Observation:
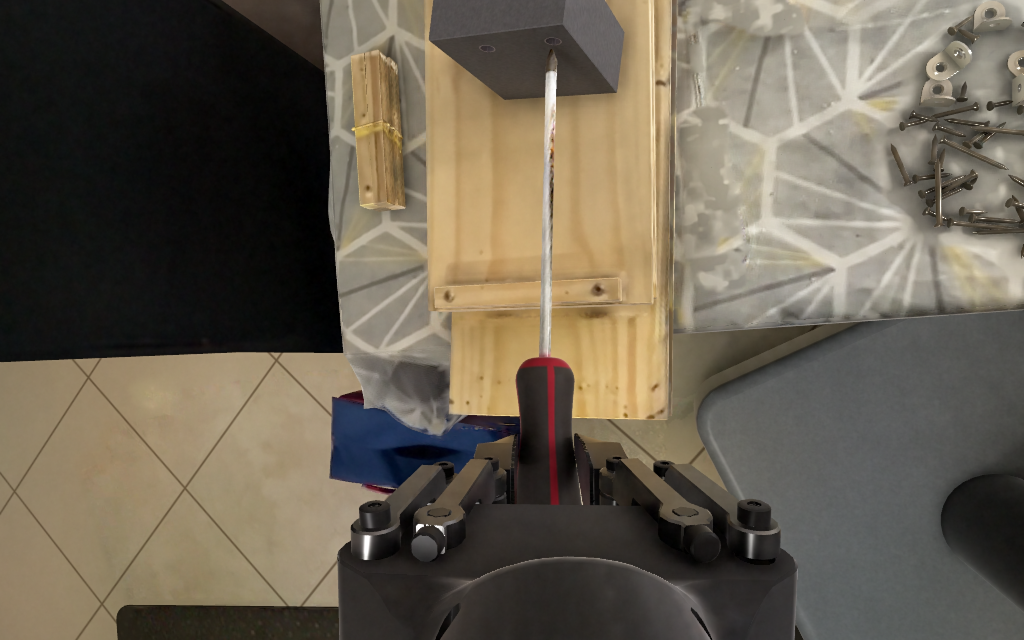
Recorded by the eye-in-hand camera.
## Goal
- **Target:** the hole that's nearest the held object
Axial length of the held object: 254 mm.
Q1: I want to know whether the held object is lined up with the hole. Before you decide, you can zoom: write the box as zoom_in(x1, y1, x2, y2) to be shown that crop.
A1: zoom_in(500, 20, 600, 120)
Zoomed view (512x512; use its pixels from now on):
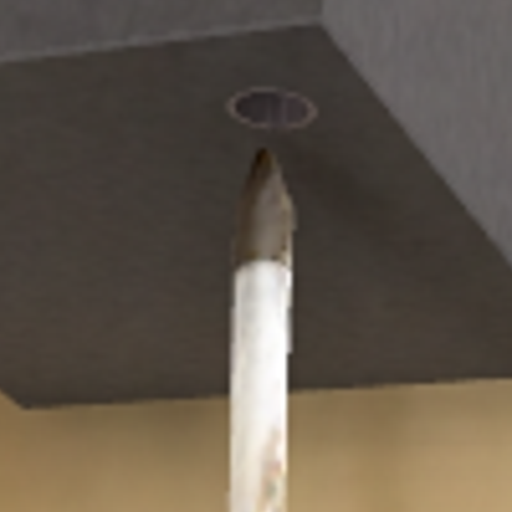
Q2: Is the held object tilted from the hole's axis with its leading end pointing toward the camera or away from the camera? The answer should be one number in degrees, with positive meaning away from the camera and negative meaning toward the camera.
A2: 15
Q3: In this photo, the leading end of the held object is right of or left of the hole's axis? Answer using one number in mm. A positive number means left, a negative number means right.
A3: 0.2
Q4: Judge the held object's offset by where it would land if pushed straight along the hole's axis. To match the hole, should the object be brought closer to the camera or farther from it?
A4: Closer
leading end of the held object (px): (264, 153)
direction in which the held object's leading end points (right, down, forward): [0.01, -0.97, 0.23]
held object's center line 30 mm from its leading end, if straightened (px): (223, 485)
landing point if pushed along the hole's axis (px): (267, 127)
